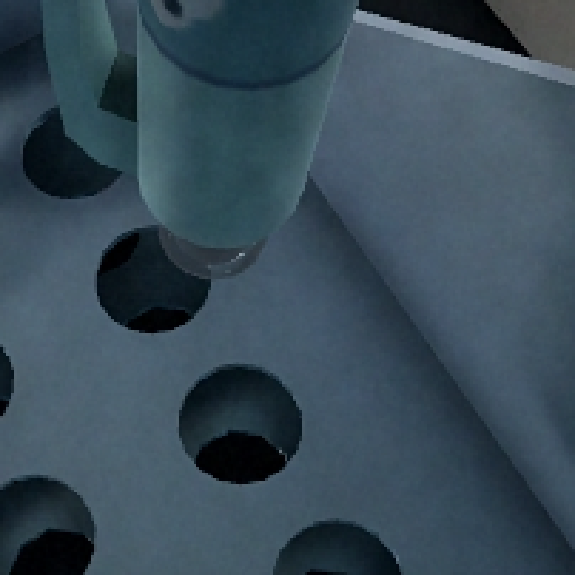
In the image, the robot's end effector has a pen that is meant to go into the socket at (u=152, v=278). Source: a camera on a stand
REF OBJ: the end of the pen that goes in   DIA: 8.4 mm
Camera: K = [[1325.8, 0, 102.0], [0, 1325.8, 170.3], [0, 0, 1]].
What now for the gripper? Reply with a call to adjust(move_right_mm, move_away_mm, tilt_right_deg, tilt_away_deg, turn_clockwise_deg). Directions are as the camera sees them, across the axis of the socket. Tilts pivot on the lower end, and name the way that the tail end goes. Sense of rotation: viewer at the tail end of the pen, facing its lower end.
adjust(-5.4, 9.8, -3, 6, 0)
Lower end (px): (211, 234)
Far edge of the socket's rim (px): (150, 225)
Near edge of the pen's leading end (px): (215, 286)
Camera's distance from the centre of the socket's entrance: 13.4 cm
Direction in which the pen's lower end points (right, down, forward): [0.03, 0.38, 0.92]
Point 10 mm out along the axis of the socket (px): (148, 235)
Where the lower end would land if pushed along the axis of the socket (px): (212, 368)
